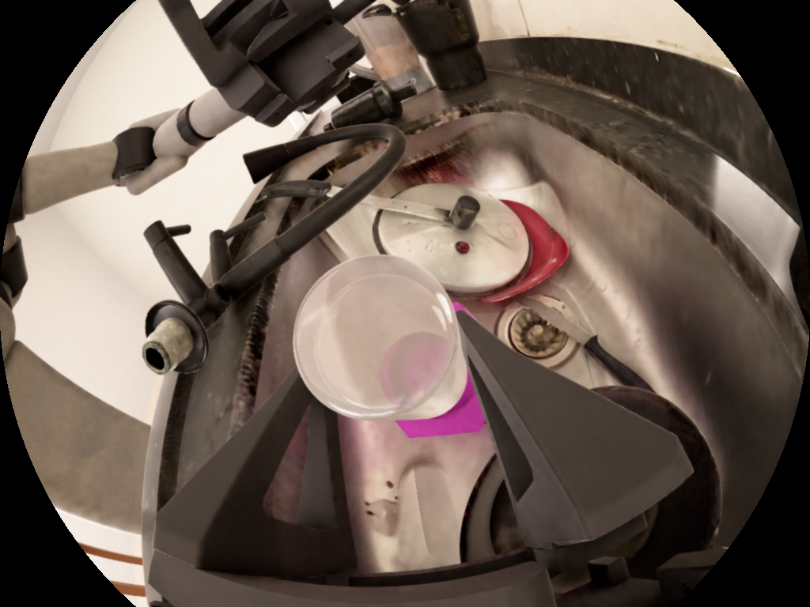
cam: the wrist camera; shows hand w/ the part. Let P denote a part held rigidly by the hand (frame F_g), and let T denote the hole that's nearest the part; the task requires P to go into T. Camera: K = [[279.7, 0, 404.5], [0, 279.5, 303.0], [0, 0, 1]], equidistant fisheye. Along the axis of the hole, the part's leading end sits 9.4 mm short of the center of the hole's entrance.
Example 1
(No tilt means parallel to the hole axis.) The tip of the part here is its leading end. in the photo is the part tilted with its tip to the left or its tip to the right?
left
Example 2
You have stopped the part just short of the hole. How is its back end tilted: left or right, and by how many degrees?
Right, 10°
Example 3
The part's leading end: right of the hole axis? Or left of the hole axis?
Left
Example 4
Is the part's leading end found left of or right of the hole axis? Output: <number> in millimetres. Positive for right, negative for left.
-5.0
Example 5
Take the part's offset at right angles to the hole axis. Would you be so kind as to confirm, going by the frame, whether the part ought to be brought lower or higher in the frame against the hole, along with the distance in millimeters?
Lower, 2.1 mm
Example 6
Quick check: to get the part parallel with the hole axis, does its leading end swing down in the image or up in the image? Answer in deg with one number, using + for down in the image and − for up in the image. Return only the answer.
-14
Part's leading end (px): (421, 374)
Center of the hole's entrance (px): (432, 374)
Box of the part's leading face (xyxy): [377, 330, 467, 418]
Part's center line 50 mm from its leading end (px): (413, 368)
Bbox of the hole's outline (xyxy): [388, 327, 479, 418]
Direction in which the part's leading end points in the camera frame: [0.14, 0.31, 0.94]
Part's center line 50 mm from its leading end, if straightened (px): (395, 391)
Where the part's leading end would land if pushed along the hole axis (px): (425, 371)
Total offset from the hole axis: 5.4 mm
